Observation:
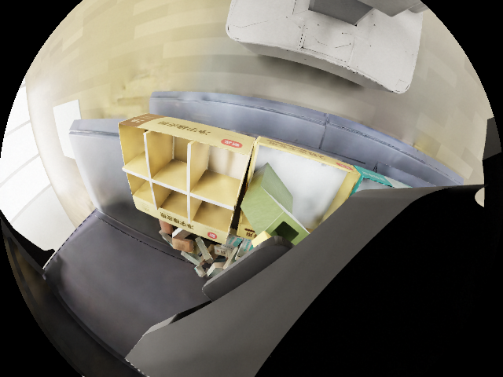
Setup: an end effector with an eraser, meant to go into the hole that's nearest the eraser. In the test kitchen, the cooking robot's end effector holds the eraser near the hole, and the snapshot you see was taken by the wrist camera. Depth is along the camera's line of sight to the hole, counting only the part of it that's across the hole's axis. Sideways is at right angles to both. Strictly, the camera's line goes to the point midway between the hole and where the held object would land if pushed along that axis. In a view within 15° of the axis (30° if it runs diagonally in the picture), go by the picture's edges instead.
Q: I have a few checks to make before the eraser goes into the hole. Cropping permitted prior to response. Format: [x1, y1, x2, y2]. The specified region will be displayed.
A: [200, 190, 310, 300]
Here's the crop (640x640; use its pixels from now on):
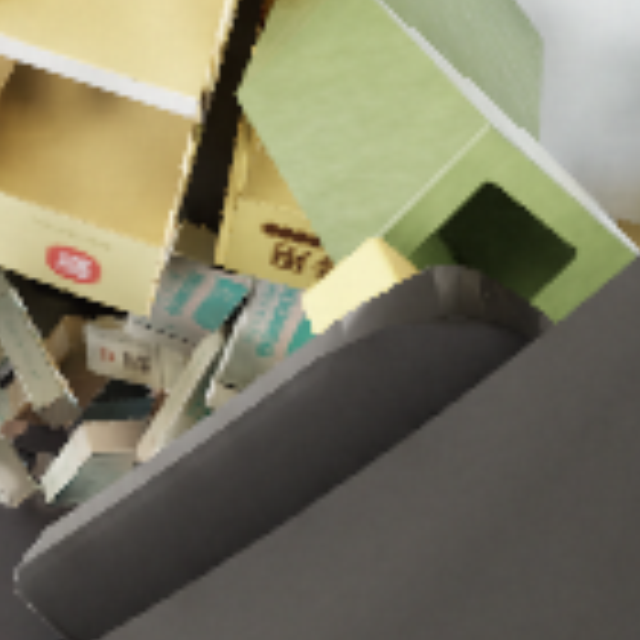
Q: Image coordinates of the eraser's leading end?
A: (391, 308)
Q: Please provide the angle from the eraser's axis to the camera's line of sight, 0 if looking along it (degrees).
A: 45
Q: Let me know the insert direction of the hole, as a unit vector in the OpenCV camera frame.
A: [-0.35, -0.43, 0.83]
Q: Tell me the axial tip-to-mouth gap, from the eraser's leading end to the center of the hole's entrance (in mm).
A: 3.2
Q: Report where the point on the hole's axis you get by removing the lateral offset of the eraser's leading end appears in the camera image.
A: (508, 270)
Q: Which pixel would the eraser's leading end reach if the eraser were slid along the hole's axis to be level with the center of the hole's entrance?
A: (382, 293)
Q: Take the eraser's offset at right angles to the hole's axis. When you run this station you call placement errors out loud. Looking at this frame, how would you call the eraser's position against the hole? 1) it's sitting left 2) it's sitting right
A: 1
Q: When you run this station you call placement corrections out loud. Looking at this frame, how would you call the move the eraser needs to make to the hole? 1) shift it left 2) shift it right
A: 2
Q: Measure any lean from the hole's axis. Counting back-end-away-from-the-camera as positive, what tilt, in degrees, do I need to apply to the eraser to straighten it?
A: 7 degrees
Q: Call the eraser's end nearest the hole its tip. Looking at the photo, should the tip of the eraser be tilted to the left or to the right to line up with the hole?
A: To the left.
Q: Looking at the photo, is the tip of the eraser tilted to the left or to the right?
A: To the right.
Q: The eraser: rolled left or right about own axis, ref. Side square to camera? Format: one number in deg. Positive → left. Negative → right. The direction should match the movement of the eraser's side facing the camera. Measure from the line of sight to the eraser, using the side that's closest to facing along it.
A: 18
